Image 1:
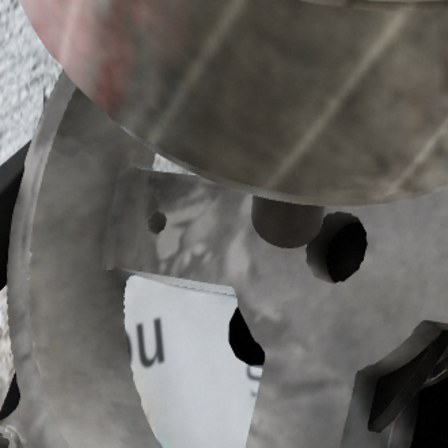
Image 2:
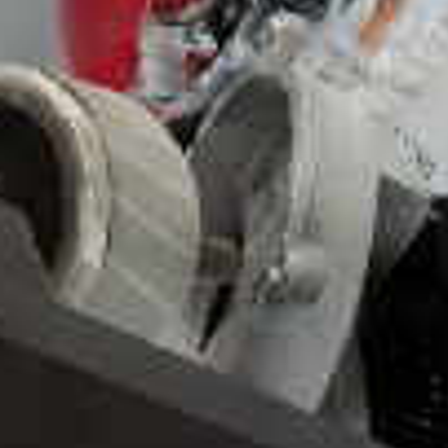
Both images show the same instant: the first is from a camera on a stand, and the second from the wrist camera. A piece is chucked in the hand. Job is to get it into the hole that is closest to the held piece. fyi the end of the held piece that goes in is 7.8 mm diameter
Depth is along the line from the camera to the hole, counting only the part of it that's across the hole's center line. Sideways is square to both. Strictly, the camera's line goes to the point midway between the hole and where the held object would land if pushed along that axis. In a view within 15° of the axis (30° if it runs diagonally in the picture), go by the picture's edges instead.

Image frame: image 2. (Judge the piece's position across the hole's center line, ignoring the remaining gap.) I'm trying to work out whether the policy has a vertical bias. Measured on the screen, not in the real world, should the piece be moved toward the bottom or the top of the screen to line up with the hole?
Bottom

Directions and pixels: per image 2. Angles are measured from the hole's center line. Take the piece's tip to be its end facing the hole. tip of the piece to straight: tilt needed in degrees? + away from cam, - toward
-41°

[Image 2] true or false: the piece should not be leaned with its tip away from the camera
true

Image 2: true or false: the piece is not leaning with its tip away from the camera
false

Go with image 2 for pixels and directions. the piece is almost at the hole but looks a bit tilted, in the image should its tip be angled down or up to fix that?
its tip should be angled down.

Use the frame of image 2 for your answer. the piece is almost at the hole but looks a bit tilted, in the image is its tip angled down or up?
its tip is angled up.
